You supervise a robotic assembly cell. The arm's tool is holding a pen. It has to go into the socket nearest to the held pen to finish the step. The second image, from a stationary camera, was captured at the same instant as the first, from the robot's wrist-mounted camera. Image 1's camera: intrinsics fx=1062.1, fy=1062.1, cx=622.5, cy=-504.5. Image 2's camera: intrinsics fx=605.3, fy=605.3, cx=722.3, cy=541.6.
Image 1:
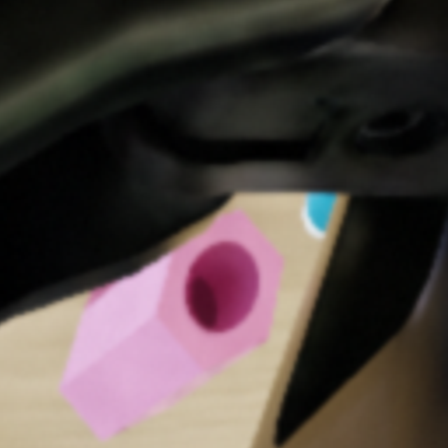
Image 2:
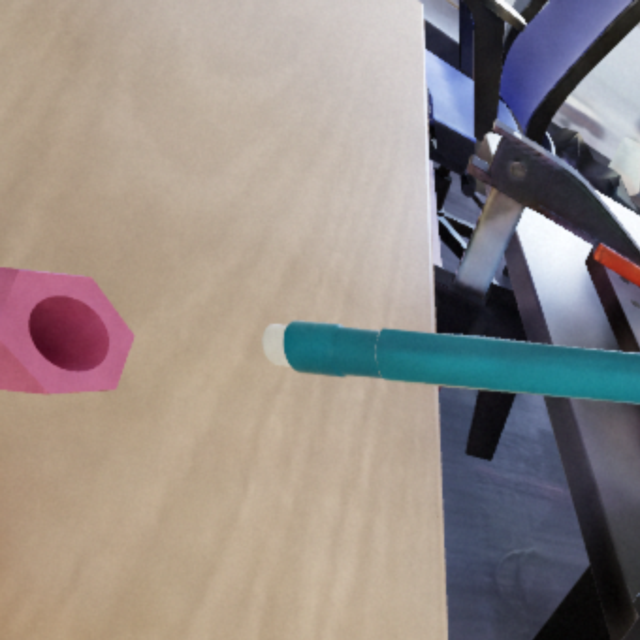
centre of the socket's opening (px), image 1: [222, 285]
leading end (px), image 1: [323, 215]
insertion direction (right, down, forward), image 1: [-0.60, 0.66, 0.44]
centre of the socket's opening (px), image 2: [71, 334]
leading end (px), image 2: [273, 344]
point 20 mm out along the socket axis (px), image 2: [190, 346]
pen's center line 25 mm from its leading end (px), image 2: [437, 360]
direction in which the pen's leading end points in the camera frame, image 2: [-0.99, -0.07, -0.11]
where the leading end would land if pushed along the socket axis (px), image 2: [67, 324]
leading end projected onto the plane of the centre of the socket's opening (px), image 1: [216, 296]
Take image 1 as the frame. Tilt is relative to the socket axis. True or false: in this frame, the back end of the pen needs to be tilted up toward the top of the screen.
False
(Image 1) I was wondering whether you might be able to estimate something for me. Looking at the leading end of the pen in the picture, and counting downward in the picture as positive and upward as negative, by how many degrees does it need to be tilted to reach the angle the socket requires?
-4°
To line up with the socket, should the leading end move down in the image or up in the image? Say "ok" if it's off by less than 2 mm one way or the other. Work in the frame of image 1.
ok
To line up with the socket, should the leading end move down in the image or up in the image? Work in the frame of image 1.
up
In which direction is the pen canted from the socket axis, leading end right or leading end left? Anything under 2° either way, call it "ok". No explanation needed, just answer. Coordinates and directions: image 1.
right
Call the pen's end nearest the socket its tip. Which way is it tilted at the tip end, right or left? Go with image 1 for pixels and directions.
right
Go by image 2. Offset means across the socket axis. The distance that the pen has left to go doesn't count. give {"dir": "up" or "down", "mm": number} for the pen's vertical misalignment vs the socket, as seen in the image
{"dir": "up", "mm": 1.5}
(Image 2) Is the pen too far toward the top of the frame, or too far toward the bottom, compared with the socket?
Too far toward the top
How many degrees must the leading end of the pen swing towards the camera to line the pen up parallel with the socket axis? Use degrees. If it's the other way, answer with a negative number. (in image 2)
-8
